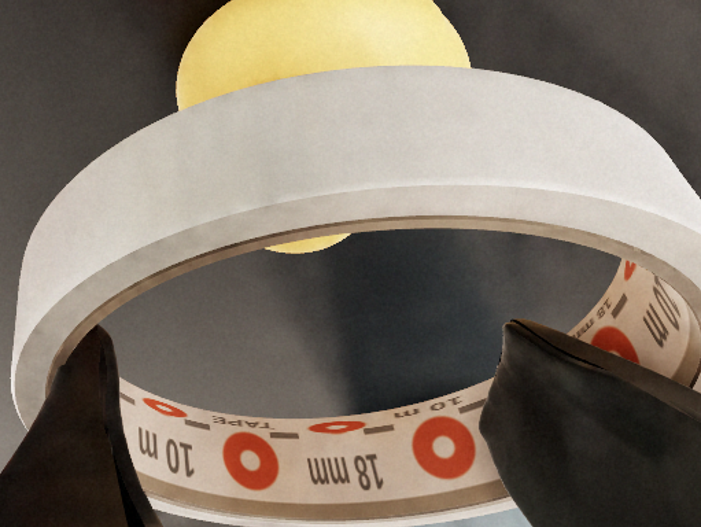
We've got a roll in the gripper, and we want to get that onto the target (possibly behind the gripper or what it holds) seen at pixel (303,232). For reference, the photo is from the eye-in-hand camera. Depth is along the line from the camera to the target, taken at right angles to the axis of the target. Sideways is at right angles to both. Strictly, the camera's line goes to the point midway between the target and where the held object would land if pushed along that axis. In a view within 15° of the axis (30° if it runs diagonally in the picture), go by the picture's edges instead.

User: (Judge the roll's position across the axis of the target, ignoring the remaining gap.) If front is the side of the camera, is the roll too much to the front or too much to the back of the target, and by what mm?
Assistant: Too much to the back, 3.7 mm.
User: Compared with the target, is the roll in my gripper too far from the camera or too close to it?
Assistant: It's too far from the camera.
